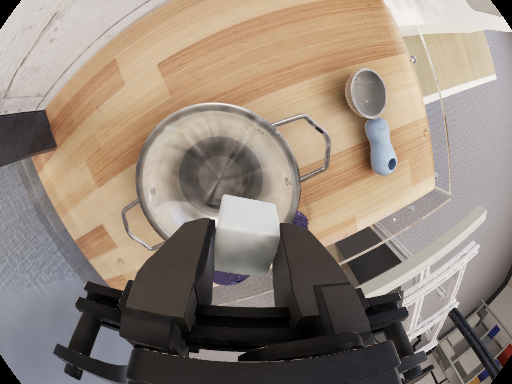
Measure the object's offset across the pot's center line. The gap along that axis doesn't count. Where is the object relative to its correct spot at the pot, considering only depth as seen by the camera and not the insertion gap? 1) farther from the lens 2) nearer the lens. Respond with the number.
1

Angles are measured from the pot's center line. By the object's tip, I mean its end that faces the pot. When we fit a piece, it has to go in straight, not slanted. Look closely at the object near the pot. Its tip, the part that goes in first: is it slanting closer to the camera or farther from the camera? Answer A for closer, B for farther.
A

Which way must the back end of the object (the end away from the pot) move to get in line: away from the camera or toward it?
Toward it

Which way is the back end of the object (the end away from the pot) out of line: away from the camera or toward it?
Away from the camera

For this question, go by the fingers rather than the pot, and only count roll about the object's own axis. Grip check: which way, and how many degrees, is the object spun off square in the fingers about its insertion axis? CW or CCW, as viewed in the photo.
CW 8°

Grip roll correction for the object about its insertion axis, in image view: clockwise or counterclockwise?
counterclockwise

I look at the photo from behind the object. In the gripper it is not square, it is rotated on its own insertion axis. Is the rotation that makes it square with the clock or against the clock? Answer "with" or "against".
against

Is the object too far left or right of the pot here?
right

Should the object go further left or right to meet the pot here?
left

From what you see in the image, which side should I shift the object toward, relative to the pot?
The left

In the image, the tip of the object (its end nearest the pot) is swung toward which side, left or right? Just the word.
left
